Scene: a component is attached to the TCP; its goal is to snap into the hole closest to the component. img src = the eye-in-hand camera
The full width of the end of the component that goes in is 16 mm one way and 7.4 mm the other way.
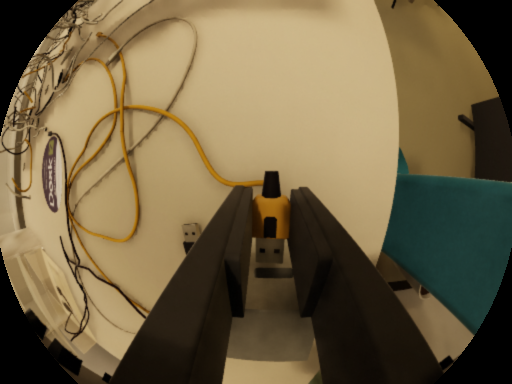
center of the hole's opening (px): (273, 272)
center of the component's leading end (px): (269, 260)
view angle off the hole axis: 57.7°
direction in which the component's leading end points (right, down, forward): [0.00, 0.99, 0.17]
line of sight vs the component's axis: 58.6°
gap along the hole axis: 4.6 mm
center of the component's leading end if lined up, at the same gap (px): (273, 263)
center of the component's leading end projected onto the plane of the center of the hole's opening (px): (269, 269)
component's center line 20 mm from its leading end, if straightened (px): (269, 217)
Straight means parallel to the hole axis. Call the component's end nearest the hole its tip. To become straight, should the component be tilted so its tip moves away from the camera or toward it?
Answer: It should be tilted so its tip moves toward the camera.
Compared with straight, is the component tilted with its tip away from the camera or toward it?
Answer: It's tilted with its tip away from the camera.
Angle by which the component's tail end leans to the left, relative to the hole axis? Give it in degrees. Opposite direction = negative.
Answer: -1.7
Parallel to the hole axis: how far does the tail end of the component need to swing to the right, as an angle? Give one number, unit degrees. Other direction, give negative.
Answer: -1.7
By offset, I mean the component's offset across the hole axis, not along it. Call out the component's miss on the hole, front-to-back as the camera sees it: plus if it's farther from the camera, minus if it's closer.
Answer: +3.0 mm
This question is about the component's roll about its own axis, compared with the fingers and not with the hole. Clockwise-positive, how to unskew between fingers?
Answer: -5.5°
